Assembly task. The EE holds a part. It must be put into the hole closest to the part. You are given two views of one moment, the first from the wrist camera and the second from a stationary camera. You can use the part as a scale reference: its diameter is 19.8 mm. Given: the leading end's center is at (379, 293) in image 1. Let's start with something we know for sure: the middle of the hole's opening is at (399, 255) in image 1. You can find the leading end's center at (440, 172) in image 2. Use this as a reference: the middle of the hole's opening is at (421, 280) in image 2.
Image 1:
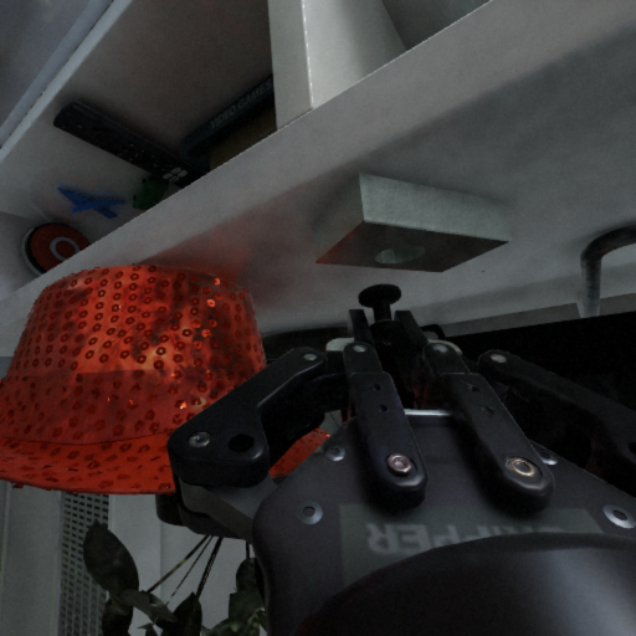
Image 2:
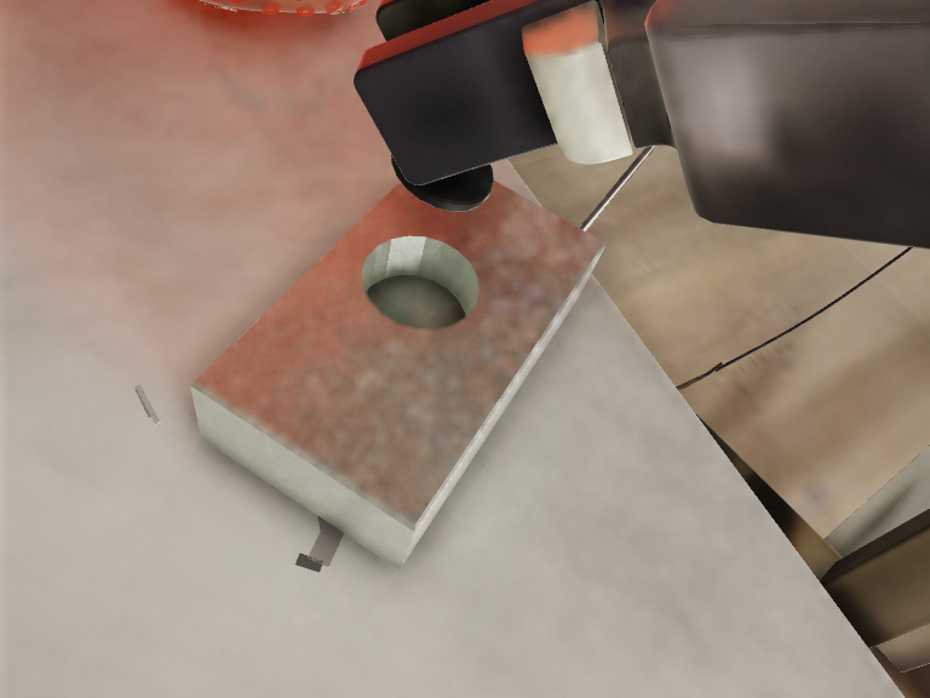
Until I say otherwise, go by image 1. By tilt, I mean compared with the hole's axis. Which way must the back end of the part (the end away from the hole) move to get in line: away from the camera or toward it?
Away from the camera
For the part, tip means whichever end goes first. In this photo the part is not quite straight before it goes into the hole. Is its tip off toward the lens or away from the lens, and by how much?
Away from the lens, 12°
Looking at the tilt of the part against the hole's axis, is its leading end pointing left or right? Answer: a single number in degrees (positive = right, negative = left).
-2
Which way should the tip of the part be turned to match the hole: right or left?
Right
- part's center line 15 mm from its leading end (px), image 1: (383, 322)
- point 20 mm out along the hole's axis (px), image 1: (405, 295)
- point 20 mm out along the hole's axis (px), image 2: (437, 208)
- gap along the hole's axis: 0.0176 m
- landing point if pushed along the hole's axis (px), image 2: (425, 236)
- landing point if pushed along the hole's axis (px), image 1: (374, 257)
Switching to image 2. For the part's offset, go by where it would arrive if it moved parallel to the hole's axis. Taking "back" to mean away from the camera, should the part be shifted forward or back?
forward
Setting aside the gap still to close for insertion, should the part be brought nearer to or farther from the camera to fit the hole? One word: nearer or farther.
nearer
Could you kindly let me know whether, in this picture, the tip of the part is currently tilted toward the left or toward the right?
The tip is tilted toward the left.
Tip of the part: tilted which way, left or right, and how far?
12° to the left
